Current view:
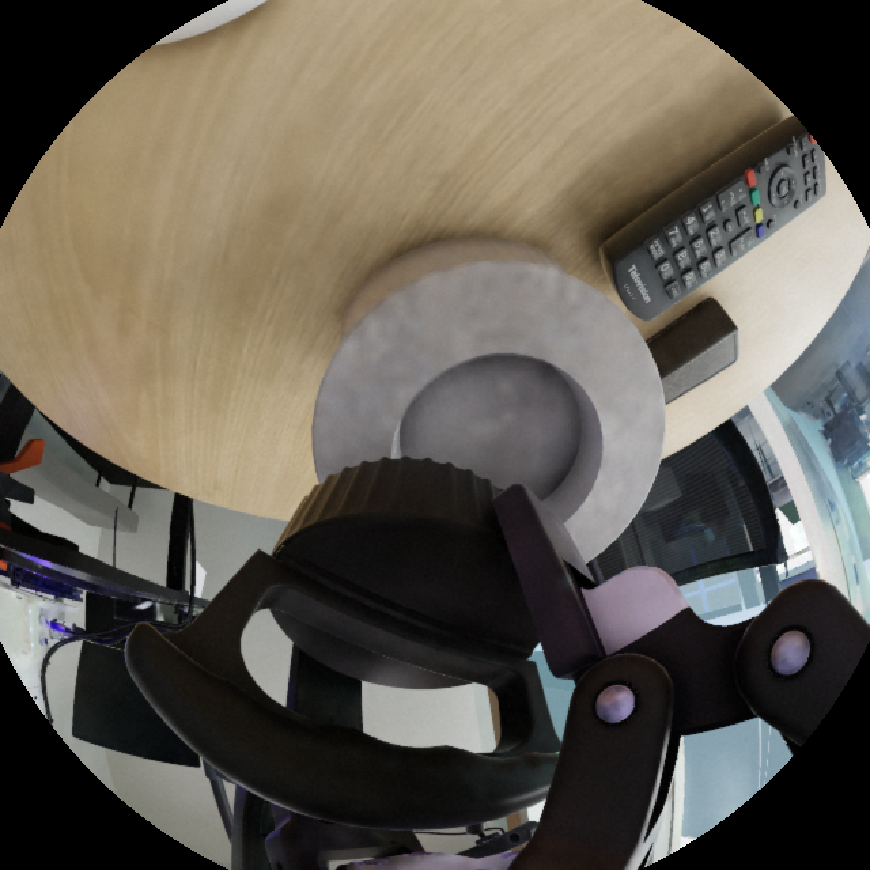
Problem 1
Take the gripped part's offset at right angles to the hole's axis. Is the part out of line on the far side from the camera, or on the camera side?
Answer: On the far side from the camera, 16 mm.
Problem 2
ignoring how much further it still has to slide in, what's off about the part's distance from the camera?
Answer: it's too far
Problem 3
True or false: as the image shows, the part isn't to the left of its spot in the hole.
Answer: False
